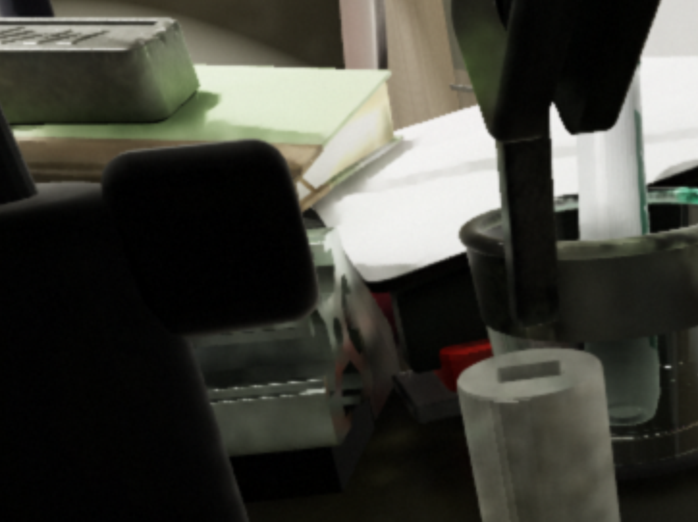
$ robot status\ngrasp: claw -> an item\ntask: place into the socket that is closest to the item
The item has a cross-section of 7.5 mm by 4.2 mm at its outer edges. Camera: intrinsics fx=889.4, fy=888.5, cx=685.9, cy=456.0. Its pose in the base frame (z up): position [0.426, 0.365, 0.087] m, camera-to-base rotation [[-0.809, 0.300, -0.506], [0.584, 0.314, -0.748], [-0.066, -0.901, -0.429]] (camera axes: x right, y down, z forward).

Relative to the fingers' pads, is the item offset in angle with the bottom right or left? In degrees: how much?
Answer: Left, 0.3°

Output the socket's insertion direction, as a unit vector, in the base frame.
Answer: [0.00, 0.00, -1.00]

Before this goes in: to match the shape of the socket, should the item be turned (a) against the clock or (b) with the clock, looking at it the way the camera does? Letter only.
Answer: b

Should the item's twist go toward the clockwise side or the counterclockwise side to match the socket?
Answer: clockwise

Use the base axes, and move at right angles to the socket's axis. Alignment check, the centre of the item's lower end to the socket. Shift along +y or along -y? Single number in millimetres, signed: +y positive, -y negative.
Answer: 0

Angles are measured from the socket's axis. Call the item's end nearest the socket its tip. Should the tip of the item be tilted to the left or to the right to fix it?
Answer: The tip should be tilted to the right.

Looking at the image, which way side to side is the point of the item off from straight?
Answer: Left

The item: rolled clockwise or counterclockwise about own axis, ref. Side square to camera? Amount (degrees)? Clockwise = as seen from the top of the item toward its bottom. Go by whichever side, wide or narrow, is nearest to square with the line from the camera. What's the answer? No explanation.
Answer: Counterclockwise, 21.5°

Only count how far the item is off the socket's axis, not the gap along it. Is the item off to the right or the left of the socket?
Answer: It's off to the right.

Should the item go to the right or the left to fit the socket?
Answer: It should go to the left.

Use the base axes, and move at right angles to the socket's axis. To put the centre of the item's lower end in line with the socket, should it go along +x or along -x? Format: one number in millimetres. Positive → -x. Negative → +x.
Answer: -3

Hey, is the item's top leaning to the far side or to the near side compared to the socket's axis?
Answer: Near side

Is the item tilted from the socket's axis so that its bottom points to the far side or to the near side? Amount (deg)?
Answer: Far side, 12.6°

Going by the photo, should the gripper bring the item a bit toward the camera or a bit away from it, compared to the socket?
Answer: A bit toward the camera, 2 mm.

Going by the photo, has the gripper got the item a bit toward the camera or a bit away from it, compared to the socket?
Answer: A bit away from the camera, 2 mm.

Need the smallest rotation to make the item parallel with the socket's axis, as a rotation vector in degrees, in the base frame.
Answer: [13, -2, 0]
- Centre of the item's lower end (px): (535, 320)
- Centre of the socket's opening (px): (529, 371)
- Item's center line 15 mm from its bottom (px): (530, 236)
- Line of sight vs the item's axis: 61.7°
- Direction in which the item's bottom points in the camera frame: [-0.04, 0.80, 0.60]
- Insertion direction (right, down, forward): [0.07, 0.90, 0.43]

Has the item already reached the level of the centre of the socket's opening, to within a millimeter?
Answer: No
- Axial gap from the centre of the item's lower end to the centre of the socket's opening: 8 mm
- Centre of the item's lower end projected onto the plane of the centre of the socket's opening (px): (542, 366)
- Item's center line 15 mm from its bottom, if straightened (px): (522, 230)
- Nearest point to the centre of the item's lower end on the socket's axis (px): (522, 324)
